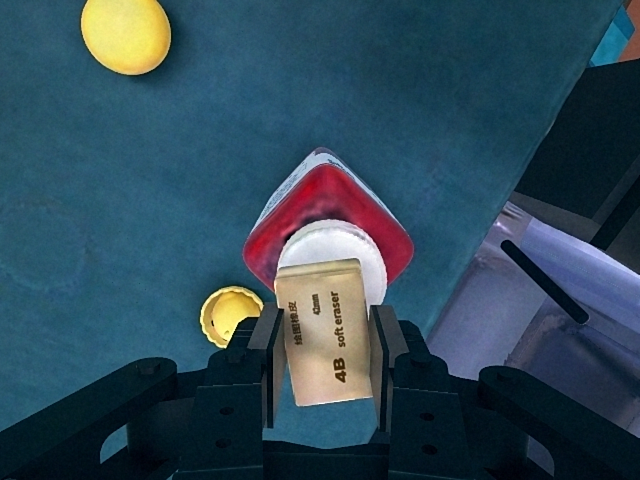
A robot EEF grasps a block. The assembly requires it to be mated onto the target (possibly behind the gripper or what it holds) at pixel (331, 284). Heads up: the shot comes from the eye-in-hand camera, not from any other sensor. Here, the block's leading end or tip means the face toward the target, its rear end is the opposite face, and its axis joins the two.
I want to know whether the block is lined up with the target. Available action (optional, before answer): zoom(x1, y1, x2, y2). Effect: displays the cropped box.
zoom(180, 150, 440, 410)
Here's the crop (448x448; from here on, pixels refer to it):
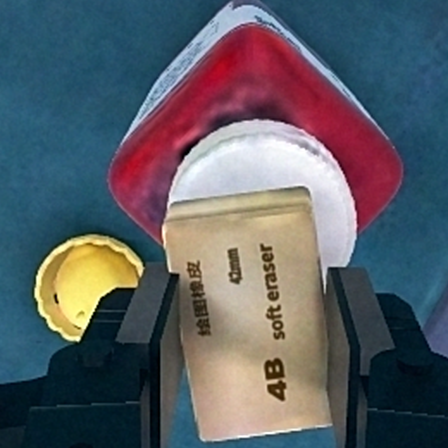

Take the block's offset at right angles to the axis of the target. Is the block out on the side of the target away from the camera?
Yes

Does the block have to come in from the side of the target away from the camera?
Yes

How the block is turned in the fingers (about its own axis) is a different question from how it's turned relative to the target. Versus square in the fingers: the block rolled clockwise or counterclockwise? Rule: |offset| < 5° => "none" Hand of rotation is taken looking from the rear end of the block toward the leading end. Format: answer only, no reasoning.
counterclockwise
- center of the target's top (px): [261, 231]
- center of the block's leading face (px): [254, 300]
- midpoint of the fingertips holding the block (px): [254, 328]
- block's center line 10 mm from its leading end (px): [254, 322]
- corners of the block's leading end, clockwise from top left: [167, 202], [309, 183], [336, 392], [203, 409]
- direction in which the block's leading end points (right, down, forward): [0.02, -0.24, 0.97]
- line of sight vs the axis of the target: 19°
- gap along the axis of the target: 1.3 cm
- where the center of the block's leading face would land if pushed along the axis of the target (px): [252, 275]
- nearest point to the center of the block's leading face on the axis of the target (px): [263, 253]
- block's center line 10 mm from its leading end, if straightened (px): [255, 322]
